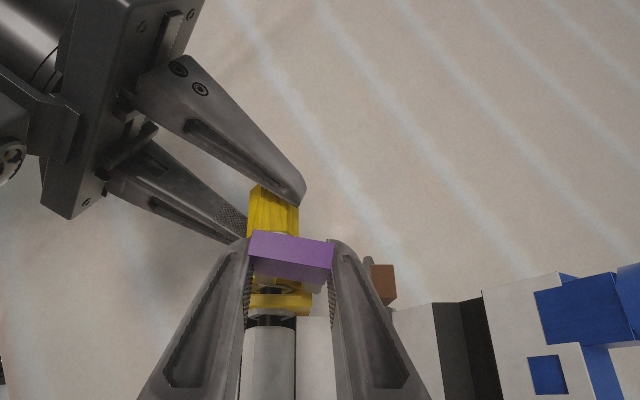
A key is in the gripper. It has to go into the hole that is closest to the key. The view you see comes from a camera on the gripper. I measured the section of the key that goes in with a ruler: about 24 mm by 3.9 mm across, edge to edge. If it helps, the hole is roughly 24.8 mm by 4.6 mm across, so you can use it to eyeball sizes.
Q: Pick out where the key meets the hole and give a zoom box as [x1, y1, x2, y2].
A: [170, 200, 370, 400]
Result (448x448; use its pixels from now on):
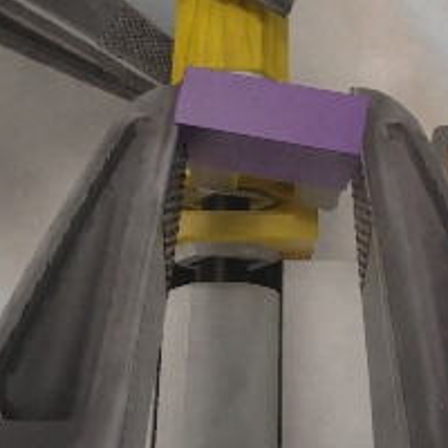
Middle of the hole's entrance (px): (224, 194)
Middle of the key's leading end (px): (265, 192)
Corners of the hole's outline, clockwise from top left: (151, 175), (297, 176), (297, 213), (148, 212)
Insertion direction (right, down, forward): [-0.09, 0.45, 0.89]
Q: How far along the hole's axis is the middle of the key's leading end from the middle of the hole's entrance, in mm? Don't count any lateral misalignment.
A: Hard to tell when looking along the axis: probably 0 to 11 mm. A look from the side would help.
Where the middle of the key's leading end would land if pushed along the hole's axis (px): (265, 193)
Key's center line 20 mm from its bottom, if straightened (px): (268, 158)
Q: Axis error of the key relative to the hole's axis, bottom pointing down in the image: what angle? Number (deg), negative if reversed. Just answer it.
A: 0
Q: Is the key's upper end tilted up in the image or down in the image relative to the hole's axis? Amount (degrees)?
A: 0°
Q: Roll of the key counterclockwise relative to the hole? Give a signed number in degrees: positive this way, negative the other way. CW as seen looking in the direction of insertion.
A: -10
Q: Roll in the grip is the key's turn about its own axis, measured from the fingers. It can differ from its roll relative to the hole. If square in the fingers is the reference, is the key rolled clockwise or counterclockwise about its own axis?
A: Clockwise
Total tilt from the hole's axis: 0°
